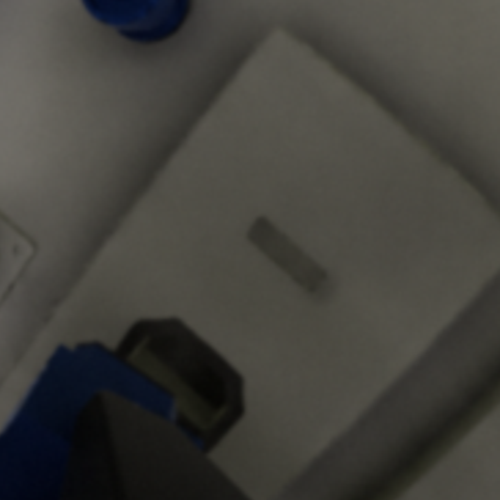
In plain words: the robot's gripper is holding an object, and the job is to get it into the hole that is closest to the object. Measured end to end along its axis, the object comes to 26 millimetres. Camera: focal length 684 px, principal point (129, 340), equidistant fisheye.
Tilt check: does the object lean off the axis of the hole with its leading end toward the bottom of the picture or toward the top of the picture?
Up
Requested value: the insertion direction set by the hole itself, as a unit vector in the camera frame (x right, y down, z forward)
[0.33, -0.25, 0.91]
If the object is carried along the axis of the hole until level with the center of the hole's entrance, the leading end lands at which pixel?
(166, 346)
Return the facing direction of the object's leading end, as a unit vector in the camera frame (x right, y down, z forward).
[0.16, -0.40, 0.90]
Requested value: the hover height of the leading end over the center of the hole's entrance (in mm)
22 mm
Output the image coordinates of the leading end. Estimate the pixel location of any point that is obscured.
(120, 388)
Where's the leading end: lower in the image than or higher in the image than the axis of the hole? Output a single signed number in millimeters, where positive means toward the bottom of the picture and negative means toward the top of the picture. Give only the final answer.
-5
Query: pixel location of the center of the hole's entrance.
(181, 379)
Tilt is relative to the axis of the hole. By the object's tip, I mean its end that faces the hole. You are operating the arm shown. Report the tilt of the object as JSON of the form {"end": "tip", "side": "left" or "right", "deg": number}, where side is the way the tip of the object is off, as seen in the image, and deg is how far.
{"end": "tip", "side": "left", "deg": 10}
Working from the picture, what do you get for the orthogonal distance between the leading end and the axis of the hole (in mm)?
6 mm
